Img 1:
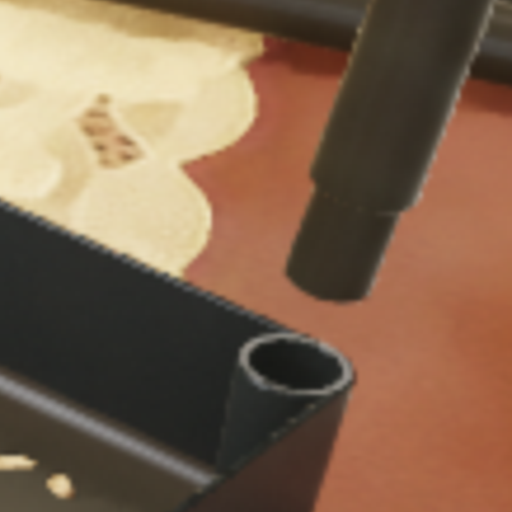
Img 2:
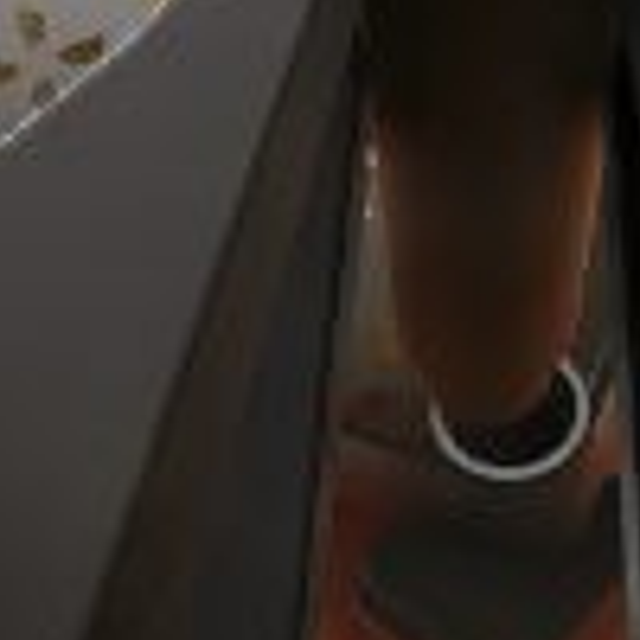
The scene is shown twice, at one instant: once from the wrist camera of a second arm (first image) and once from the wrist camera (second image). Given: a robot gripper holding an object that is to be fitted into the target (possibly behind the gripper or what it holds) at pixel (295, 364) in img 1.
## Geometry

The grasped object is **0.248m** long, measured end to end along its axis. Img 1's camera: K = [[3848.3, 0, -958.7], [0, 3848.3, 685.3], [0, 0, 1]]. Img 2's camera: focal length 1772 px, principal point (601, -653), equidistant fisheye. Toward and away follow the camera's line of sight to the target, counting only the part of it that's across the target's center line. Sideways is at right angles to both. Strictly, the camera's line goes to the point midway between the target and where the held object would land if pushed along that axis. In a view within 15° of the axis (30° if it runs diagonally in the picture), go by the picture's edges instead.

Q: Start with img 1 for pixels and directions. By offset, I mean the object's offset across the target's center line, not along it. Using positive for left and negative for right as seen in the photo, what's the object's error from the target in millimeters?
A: -1.5 mm

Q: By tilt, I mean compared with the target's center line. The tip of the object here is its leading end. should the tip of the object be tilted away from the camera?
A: yes

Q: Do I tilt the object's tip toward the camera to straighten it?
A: No.

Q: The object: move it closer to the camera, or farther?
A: Farther

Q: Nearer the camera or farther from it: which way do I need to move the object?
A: Farther from it.

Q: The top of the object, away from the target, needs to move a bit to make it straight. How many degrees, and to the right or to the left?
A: 6° to the left

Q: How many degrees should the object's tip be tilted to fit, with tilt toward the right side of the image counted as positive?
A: 6°
